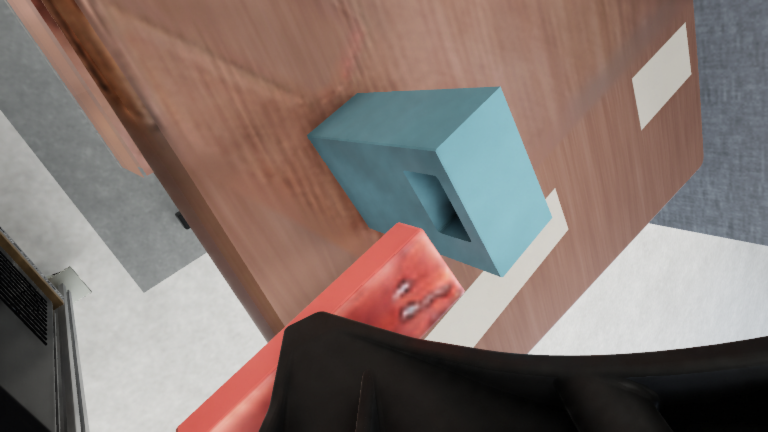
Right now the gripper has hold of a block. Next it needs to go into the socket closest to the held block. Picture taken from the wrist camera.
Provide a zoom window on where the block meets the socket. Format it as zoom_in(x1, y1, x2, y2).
zoom_in(300, 90, 550, 340)
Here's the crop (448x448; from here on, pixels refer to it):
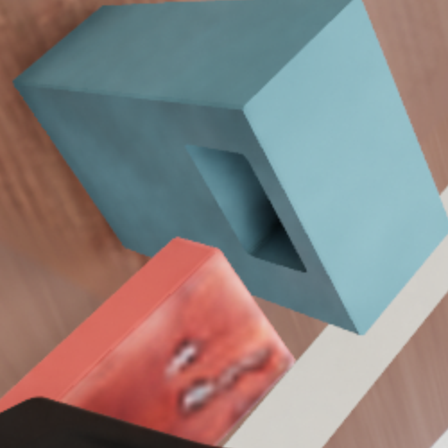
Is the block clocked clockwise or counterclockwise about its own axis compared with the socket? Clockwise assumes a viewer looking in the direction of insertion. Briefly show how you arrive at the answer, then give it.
Across its leading end, its midline runs from (197, 238) to (275, 350)
Matched to the socket, that would run from (204, 241) to (268, 347)
So it's rolled about 8° counterclockwise
Answer: counterclockwise
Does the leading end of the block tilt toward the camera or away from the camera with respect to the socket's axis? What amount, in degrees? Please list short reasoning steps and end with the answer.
If it were straight, the block would be seen about 70° from end-on
It's seen about 73° from end-on
Its rear end leans 73 - 70 = 3° away from the camera, so its leading end points toward the camera
Answer: toward, 3°
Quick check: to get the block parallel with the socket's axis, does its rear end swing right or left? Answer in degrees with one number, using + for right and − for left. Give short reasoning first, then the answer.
Leading end at (237, 296)
20 mm back along its center line: (157, 375)
If it were straight, that would be at (162, 378)
The difference has a component of 5.4 px left
At about 5.95 px/mm, that's 5.4 / 5.95 = 0.9 mm
Its rear end leans asin(0.9 / 20) = 3° that way, so its leading end points right
Answer: 3
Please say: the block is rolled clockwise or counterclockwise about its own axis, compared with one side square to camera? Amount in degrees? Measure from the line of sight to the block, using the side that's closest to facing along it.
clockwise, 31°
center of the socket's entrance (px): (246, 209)
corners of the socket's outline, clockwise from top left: (182, 143), (244, 154), (309, 274), (247, 255)
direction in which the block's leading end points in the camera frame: [0.71, -0.65, 0.27]
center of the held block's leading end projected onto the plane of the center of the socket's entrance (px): (284, 246)
